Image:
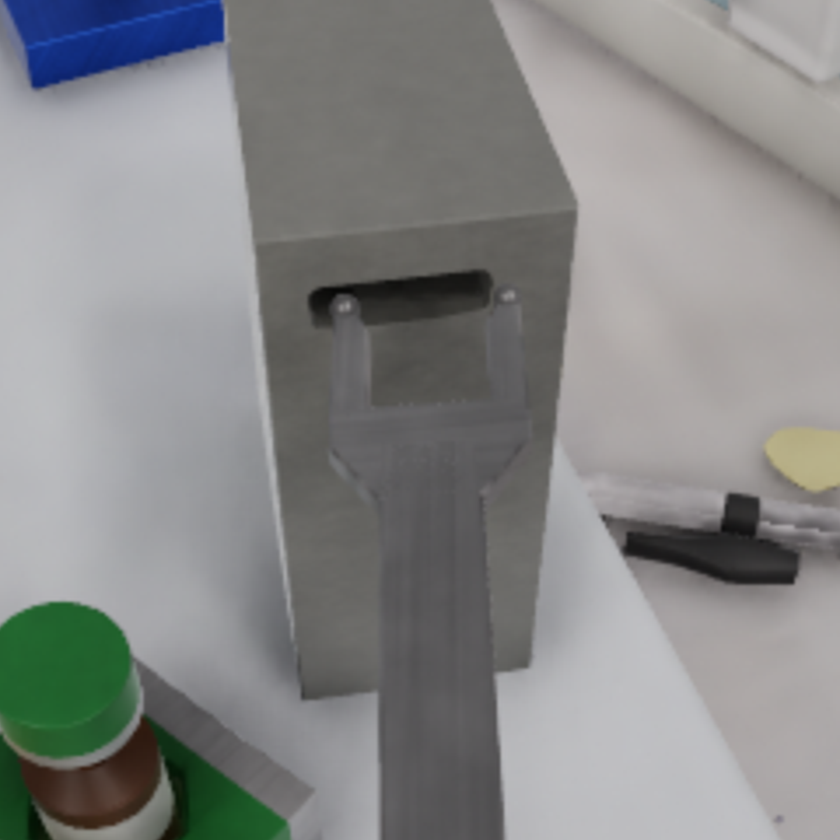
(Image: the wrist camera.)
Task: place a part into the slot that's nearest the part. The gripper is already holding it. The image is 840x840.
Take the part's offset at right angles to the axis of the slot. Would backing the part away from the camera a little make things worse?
No
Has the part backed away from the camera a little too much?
No
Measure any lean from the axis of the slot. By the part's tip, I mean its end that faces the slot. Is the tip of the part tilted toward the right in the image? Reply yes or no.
yes
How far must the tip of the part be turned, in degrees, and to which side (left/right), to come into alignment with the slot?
9 degrees, left
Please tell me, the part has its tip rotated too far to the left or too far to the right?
Too far to the right.
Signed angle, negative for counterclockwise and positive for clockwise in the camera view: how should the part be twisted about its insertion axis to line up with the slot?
5°
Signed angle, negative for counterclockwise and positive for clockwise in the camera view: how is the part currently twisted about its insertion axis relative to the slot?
-5°
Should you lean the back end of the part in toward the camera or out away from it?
away
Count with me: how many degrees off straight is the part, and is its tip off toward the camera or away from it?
2 degrees, away from the camera.
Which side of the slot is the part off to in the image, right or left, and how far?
Right, 2 mm
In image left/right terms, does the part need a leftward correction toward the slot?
Yes
